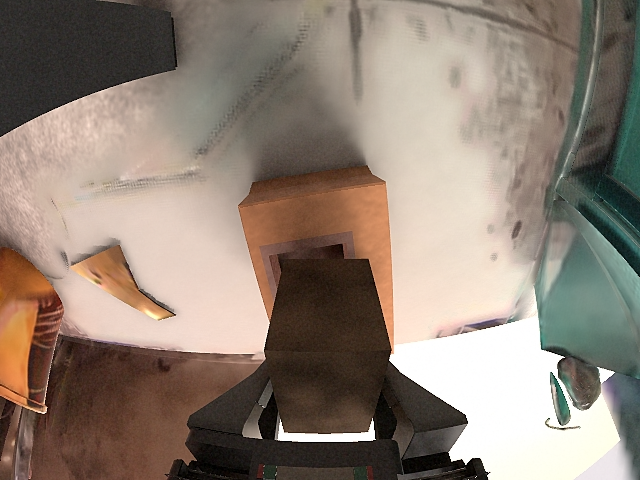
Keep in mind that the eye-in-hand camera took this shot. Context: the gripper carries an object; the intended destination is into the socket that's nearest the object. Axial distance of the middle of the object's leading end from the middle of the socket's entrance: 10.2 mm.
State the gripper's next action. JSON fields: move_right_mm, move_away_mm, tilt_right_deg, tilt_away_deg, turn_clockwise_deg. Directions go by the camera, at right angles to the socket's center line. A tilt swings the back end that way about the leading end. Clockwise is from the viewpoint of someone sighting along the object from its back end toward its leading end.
{"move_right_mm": -5.5, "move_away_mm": -0.8, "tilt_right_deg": 4, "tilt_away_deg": -6, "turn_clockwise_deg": -8}
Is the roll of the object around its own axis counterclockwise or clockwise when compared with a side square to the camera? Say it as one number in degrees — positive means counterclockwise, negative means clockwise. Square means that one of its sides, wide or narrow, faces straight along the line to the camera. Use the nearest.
-1
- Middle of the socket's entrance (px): (317, 301)
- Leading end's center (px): (326, 310)
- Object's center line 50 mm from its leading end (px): (326, 370)
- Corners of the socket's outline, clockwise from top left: (268, 255), (346, 242), (357, 338), (293, 348)
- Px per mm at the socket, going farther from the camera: 1.2
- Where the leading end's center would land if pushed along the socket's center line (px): (325, 301)
